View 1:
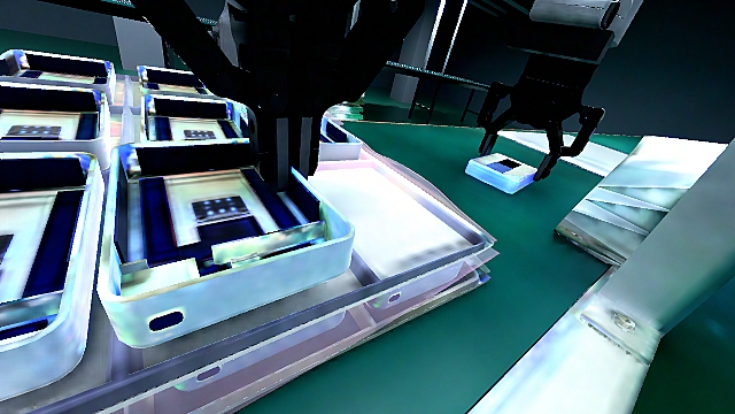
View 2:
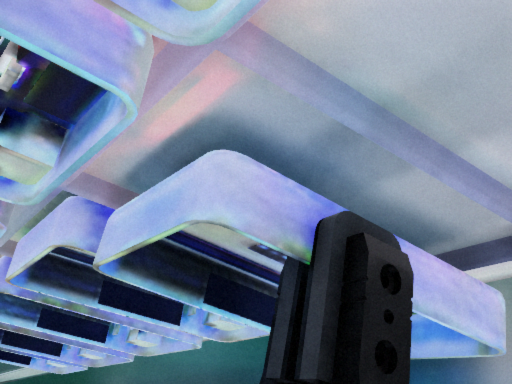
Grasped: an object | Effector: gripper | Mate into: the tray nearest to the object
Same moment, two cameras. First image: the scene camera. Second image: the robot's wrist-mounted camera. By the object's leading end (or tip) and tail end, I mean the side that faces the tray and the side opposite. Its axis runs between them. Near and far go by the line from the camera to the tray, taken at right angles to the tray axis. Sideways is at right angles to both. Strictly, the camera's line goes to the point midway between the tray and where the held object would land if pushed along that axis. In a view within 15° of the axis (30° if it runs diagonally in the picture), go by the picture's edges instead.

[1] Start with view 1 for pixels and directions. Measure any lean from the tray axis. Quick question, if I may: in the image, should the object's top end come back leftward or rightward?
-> It should come back 3.4° rightward.
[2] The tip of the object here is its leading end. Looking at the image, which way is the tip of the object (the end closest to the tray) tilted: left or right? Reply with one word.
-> right
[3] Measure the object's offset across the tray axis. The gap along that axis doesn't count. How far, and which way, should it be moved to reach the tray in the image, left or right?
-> 6 mm right
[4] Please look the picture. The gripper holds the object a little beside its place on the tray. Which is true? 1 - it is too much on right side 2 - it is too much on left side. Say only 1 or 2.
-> 2
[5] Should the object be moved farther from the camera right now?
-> Yes
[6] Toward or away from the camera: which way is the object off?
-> Toward the camera
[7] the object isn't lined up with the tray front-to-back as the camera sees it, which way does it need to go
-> back, away from the camera
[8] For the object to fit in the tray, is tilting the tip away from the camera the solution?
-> Yes
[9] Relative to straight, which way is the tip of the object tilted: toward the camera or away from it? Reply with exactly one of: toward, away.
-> toward
